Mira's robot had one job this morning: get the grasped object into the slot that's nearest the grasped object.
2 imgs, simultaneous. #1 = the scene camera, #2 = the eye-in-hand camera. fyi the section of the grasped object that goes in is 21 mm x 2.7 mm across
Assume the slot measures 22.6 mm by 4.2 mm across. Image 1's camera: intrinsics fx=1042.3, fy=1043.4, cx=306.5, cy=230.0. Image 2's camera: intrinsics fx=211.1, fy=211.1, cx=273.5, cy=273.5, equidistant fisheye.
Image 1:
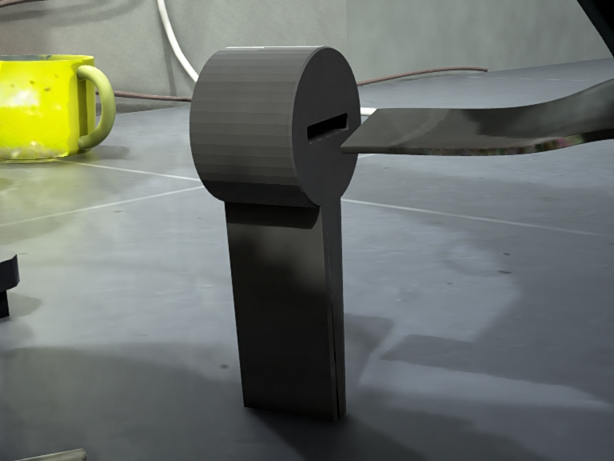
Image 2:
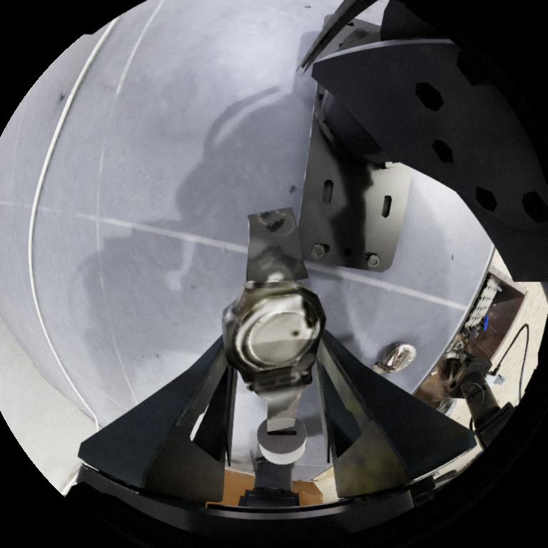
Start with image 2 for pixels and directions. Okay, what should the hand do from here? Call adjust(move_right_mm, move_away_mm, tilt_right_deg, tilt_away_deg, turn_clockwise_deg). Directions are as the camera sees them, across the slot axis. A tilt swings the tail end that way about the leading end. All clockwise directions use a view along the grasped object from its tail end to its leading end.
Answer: adjust(0.4, -0.6, 0, 0, 17)
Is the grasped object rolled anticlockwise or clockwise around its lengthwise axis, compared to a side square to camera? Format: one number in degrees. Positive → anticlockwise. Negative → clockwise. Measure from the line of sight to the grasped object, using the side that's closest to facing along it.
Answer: 11
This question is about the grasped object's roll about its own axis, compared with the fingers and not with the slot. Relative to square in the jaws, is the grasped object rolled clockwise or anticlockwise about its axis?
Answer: anticlockwise
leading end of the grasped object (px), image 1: (357, 130)
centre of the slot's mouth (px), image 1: (328, 127)
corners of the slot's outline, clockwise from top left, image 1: (306, 126), (348, 112), (348, 129), (307, 145)
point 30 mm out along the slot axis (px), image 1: (448, 131)
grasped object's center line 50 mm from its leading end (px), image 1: (571, 135)
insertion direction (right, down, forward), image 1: [-0.89, -0.07, 0.45]
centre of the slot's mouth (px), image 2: (281, 433)
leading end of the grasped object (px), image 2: (280, 428)
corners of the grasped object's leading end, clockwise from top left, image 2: (267, 430), (293, 424), (294, 426), (267, 432)
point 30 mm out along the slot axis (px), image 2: (280, 414)
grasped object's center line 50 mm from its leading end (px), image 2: (278, 391)
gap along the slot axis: 7.3 mm
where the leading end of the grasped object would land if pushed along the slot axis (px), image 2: (281, 432)
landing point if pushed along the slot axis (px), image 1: (329, 129)
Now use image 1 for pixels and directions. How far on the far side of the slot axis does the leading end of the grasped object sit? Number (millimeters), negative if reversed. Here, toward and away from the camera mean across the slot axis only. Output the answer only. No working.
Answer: 0.5
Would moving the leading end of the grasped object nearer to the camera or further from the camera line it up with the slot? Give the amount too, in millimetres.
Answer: nearer, 0.5 mm
